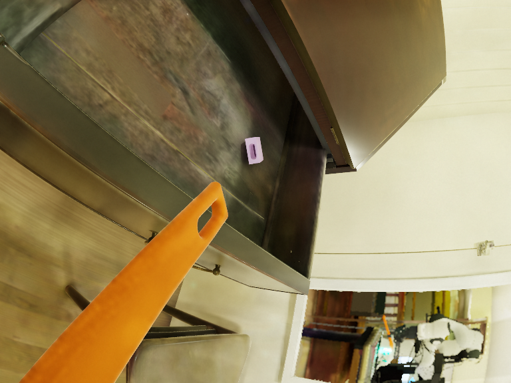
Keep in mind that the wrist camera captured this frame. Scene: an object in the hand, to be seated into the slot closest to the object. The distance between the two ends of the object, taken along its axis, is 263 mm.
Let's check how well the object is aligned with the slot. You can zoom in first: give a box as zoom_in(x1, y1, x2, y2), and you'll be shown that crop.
zoom_in(140, 100, 320, 280)
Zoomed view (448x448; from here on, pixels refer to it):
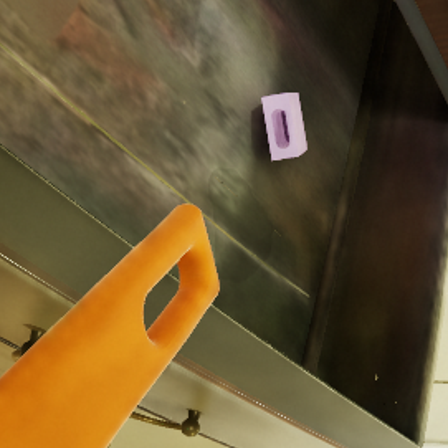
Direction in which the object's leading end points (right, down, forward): [0.20, -0.36, 0.91]
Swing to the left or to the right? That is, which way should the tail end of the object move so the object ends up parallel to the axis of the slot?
Right
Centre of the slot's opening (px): [280, 128]
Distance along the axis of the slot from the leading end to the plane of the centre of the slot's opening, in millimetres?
Can't tell exactly from nearly end-on: about 198 to 234 mm. A look from the side would settle it.
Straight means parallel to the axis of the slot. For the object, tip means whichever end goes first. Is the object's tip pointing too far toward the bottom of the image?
No
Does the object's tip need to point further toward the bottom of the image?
Yes
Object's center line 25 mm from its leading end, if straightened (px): [163, 282]
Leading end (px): [200, 248]
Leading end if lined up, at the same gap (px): [135, 184]
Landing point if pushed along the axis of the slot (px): [305, 153]
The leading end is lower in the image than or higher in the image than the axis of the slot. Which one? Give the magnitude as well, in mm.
Lower, 13.3 mm
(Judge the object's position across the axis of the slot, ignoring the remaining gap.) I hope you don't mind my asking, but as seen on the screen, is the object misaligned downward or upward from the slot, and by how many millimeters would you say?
Downward, 13.3 mm
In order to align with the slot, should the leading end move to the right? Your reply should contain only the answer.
No
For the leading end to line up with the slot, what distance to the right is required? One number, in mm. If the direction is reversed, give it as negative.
-13.7
